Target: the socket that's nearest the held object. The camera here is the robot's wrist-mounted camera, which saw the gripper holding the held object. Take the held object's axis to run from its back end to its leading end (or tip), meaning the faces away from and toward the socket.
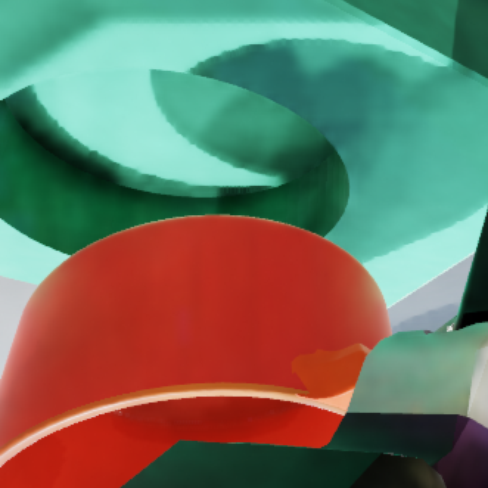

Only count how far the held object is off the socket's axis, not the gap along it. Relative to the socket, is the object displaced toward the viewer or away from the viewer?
Away from the viewer
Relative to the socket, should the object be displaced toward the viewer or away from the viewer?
Toward the viewer
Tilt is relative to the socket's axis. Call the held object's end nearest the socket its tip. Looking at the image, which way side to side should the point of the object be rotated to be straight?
Right
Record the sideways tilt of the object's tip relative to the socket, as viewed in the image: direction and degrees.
Left, 2°
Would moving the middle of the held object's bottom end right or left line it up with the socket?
left
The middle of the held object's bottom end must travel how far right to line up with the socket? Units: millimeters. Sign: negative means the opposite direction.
-11.2
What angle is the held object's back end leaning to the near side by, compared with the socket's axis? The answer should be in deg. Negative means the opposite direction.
12
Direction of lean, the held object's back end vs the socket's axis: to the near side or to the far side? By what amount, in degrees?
near side, 12°
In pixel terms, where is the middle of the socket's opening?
(169, 189)
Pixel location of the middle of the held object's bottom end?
(215, 325)
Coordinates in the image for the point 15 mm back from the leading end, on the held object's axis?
(210, 402)
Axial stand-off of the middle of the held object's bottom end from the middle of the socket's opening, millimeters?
22.0 mm
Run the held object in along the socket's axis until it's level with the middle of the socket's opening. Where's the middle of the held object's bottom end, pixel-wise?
(228, 218)
